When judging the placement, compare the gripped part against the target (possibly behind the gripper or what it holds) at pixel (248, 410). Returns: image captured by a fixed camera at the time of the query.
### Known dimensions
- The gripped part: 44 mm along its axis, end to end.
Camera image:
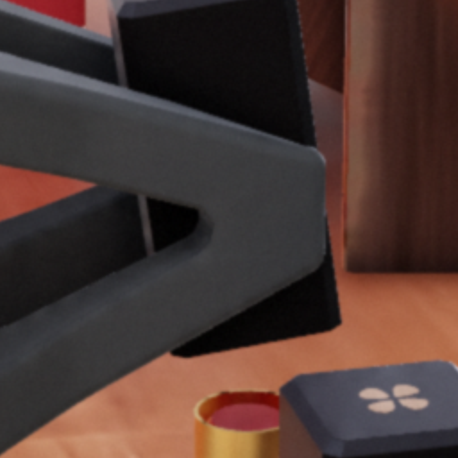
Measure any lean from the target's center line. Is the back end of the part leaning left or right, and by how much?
Left, 8°

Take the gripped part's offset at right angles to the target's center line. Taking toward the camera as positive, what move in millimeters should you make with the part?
2 mm

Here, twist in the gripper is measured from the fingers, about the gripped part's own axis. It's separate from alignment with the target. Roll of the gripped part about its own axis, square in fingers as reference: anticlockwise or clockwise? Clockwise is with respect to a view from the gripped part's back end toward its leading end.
Clockwise

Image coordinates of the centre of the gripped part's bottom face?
(246, 311)

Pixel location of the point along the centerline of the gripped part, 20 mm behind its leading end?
(223, 158)

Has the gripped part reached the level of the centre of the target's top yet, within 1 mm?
No

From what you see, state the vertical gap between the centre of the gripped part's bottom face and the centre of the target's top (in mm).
12 mm

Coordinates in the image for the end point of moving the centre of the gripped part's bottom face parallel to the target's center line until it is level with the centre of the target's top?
(246, 402)
